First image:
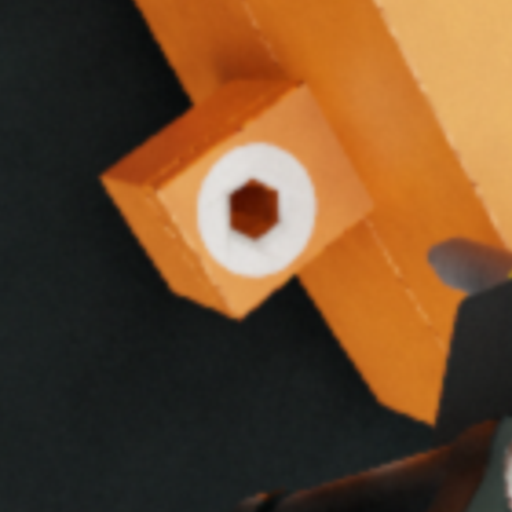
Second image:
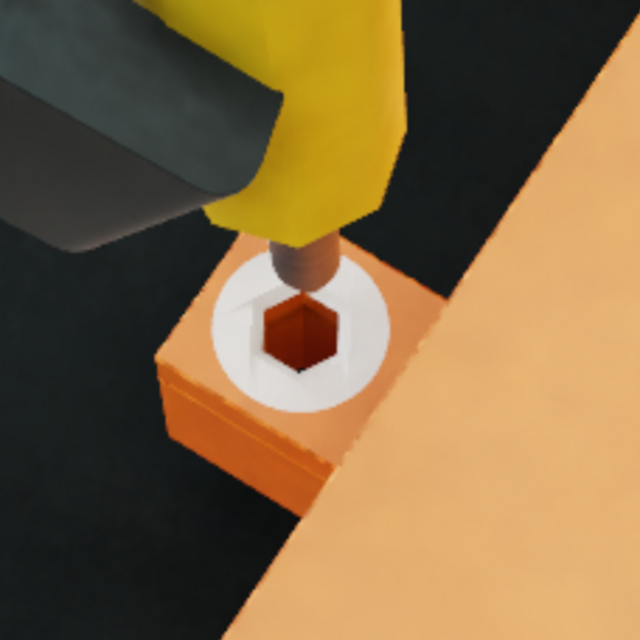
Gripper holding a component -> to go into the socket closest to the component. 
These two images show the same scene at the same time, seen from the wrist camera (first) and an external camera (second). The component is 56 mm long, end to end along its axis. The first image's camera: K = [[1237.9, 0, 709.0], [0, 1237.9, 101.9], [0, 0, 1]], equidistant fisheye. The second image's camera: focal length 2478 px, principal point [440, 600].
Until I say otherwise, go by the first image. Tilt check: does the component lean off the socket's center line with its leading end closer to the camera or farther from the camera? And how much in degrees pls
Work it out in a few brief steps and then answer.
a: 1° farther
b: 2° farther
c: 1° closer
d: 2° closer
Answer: Leading end at [436, 255]
10 mm back along its center line: [492, 273]
If it were straight, that would be at [496, 268]
The difference has a component of 2.9 px closer to the camera
At about 8.76 px/mm, that's 2.9 / 8.76 = 0.3 mm
Its back end leans asin(0.3 / 10) = 2° that way, so its leading end points farther from the camera
=> b
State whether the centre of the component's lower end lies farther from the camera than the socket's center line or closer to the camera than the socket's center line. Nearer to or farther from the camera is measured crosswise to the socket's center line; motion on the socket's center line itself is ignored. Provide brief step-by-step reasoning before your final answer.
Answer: The first image: leading end at [436, 255], socket at [257, 210]
The second image: leading end at [309, 279], socket at [300, 327]
Let g be the gap along the axis, d the offset away from the first image's camera, and s the offset downward in the first image
s ≈ 0.4 mm
In the first image it looks 18.0 mm out along the axis: 0.43 g + 0.9 d = 18.0
In the second image it looks 3.5 mm out along the axis: 0.35 g - 0.92 d - 0.16 s = 3.5
Solving: g = 27.8 mm, d = 6.7 mm
=> farther
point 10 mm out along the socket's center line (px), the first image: [296, 219]
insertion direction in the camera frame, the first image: [-0.72, -0.02, 0.70]
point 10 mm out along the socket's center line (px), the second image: [300, 284]
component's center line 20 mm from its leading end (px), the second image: [292, 160]
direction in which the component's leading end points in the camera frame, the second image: [0.01, 0.27, 0.96]
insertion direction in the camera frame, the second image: [-0.05, 0.25, 0.97]
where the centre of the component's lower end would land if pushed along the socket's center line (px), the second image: [308, 402]
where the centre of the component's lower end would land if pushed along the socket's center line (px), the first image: [306, 225]
